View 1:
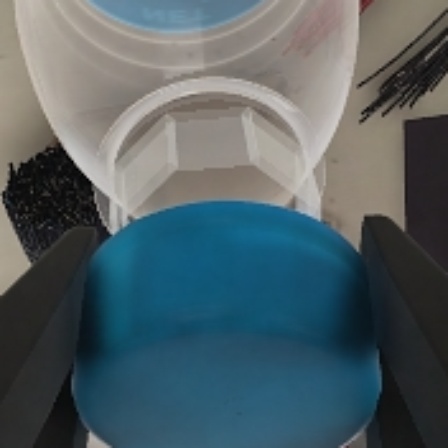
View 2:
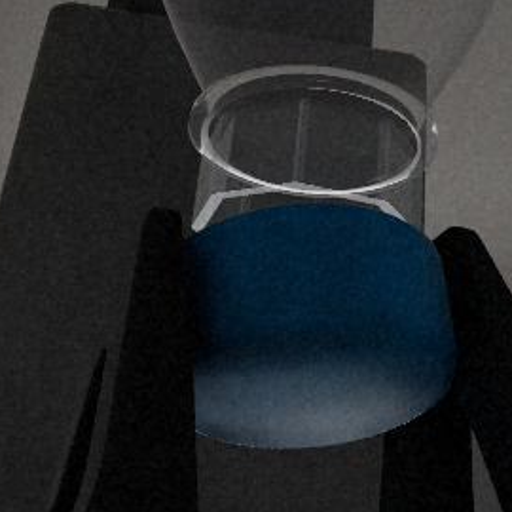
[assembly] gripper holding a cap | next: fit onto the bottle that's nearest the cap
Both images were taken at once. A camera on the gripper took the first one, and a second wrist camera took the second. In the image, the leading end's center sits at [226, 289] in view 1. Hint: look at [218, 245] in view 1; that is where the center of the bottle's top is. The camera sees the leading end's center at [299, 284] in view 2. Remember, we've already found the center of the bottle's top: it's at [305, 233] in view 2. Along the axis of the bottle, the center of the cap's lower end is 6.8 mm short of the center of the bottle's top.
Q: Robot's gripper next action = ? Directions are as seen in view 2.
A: Tilt the cap's tail end 9° left and 11° to the far side, pivoting on its leading end. Shift the cap 1 mm to the far side. Then slide it straight on.
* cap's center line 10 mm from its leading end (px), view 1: [226, 371]
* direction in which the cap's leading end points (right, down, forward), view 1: [-0.01, -0.61, 0.79]
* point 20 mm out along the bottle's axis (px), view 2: [290, 397]
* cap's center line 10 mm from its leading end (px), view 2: [306, 361]
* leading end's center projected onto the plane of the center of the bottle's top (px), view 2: [303, 230]
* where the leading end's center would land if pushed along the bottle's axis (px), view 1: [221, 249]
